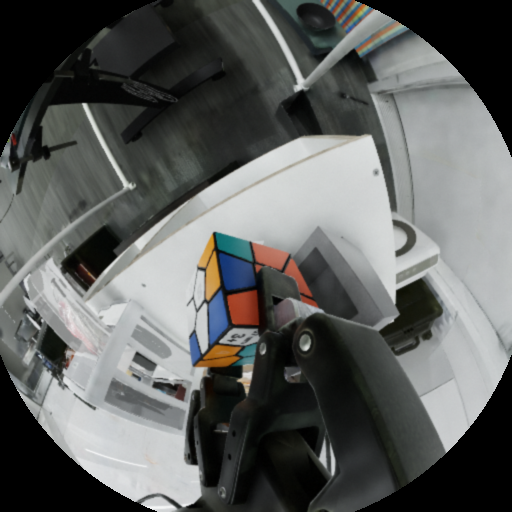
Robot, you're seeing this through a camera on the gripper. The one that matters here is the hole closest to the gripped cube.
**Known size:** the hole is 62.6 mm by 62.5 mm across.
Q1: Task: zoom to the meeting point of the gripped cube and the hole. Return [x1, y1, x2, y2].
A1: [150, 130, 420, 400]
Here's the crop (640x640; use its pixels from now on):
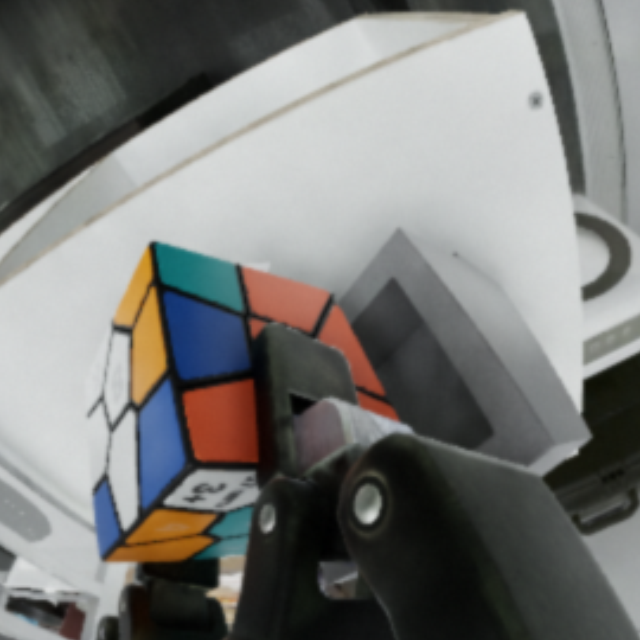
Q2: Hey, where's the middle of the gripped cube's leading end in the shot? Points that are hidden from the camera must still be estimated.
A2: [310, 425]
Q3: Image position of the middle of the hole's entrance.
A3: [374, 408]
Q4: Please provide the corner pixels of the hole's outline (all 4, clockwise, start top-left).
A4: [393, 275], [495, 433], [348, 535], [291, 389]
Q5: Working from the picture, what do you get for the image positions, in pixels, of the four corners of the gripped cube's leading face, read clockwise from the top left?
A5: [332, 289], [422, 460], [285, 550], [239, 401]
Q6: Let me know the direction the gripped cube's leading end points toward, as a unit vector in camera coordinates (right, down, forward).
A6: [0.83, 0.21, 0.52]
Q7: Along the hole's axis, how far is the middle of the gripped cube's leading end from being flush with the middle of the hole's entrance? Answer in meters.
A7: 0.024 m
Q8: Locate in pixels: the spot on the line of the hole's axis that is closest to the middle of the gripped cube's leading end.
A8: [319, 405]
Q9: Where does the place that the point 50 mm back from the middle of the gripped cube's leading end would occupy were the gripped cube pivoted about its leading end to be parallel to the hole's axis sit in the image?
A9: [147, 414]
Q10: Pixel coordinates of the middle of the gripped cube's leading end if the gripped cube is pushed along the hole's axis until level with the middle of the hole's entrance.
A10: [365, 427]
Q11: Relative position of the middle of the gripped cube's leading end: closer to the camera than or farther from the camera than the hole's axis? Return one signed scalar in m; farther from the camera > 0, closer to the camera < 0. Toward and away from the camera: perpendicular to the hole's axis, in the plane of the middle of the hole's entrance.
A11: 0.003
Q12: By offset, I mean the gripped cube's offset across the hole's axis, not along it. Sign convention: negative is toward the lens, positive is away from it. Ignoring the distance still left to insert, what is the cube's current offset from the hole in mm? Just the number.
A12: 3
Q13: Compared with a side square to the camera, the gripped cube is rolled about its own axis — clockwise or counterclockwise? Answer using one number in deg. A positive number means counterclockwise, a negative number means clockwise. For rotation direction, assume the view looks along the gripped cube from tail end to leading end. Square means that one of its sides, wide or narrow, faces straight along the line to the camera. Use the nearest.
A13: 34
